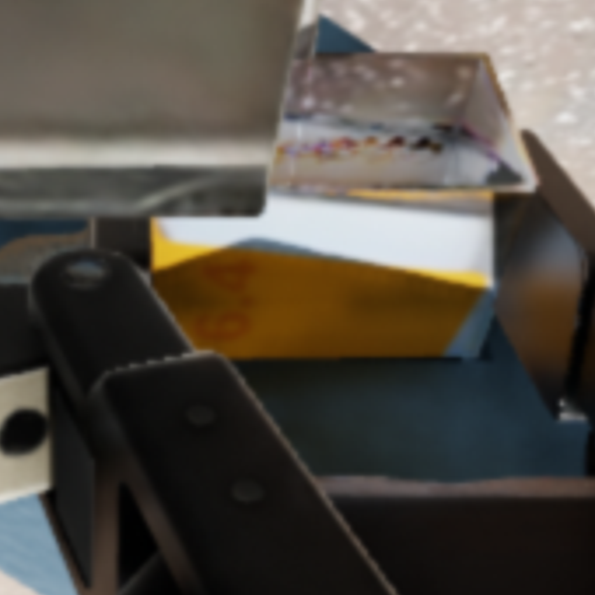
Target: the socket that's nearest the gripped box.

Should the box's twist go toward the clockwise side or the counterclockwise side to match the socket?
clockwise
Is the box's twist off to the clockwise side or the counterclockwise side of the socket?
counterclockwise
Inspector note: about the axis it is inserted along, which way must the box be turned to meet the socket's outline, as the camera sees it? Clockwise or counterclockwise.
clockwise
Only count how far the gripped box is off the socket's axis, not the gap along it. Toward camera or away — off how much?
2.6 mm toward the camera.
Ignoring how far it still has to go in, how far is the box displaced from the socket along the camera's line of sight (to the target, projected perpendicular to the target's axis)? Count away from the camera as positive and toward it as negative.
-2.6 mm
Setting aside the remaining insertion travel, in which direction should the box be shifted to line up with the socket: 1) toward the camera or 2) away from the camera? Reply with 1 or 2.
2
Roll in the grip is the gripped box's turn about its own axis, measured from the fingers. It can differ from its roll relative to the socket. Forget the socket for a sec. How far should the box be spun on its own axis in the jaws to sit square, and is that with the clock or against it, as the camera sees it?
2 degrees with the clock
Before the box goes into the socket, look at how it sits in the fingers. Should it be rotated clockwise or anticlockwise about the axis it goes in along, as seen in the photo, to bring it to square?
It should be rotated clockwise.
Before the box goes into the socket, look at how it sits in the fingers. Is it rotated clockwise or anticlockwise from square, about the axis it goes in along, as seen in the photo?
It's rotated anticlockwise from square.
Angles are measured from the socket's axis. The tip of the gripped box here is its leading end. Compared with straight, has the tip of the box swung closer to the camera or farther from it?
farther
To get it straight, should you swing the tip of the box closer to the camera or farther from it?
closer
